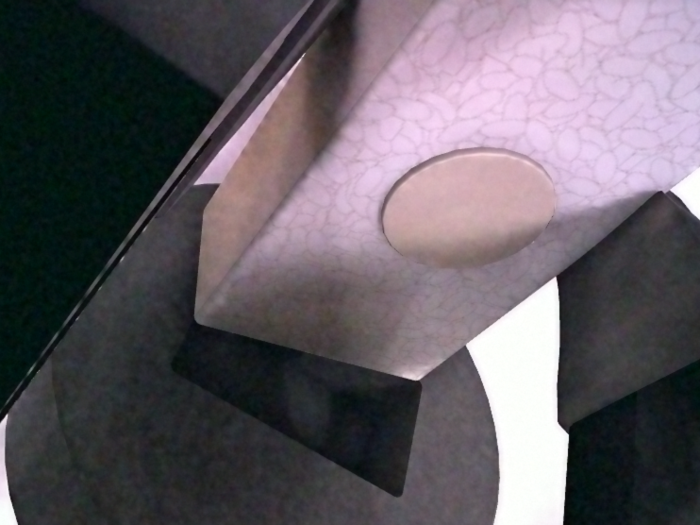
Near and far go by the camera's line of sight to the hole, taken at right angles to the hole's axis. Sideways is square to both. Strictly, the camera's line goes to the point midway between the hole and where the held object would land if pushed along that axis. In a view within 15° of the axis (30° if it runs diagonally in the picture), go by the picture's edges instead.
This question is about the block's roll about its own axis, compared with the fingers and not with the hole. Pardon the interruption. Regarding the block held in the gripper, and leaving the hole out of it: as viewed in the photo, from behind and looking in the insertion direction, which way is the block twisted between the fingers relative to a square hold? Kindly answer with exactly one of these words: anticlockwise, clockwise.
anticlockwise
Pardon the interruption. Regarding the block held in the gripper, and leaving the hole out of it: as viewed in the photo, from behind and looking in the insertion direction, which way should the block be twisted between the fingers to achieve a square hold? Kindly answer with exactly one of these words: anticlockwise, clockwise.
clockwise
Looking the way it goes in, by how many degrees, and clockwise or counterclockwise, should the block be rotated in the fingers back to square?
It should be rotated 17° clockwise back to square.
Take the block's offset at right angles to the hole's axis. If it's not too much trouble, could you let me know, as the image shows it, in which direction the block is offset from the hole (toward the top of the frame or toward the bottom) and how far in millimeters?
Toward the top of the frame, 8 mm
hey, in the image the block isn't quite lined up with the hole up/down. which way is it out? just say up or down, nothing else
up
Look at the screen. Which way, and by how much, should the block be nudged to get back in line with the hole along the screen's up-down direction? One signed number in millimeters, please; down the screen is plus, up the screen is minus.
+8 mm
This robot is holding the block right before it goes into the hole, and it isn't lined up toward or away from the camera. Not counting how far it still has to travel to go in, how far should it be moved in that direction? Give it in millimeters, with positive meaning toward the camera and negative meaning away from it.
+6 mm
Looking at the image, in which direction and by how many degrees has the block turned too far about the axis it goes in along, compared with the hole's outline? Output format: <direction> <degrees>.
counterclockwise 19
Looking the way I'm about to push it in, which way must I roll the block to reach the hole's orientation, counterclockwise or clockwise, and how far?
Clockwise, 19°.
